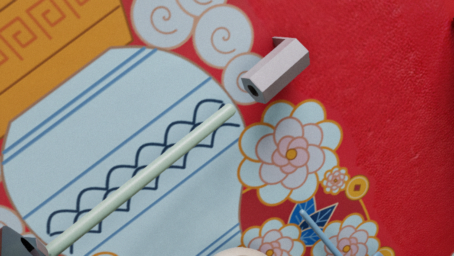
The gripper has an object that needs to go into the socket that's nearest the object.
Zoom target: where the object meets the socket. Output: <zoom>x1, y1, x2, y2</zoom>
<zoom>160, 60, 260, 160</zoom>
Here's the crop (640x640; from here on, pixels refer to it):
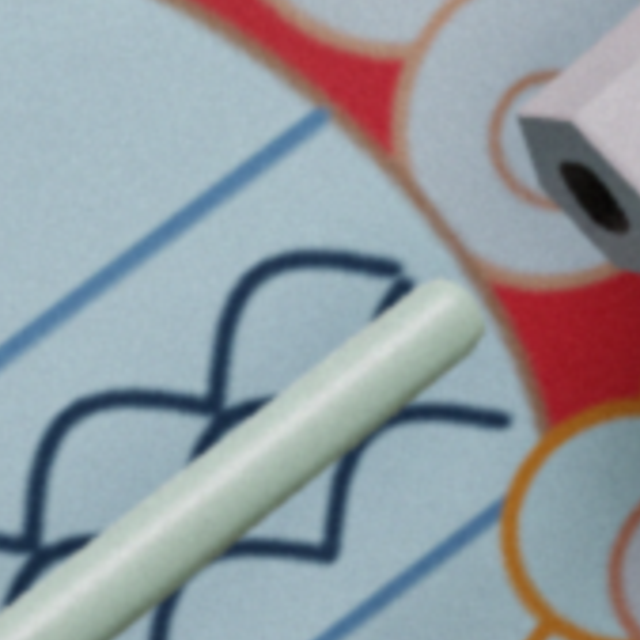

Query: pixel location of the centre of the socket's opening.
[594, 197]

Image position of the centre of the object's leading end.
[468, 301]

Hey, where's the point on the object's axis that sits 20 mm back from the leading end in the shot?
[266, 460]

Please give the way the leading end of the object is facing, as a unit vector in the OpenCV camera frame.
[0.74, -0.60, 0.32]

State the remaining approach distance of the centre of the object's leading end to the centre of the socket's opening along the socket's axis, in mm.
13 mm

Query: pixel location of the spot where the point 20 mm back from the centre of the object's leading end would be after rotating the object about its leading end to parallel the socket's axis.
[269, 474]

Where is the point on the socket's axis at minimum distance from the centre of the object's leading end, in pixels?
[471, 304]

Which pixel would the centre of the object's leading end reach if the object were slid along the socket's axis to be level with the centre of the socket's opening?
[590, 194]

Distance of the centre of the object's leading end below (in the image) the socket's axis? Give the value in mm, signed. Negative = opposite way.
0

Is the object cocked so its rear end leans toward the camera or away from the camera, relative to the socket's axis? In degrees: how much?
Toward, 6°

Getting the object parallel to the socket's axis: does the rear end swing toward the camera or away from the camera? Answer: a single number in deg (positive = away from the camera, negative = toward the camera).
6
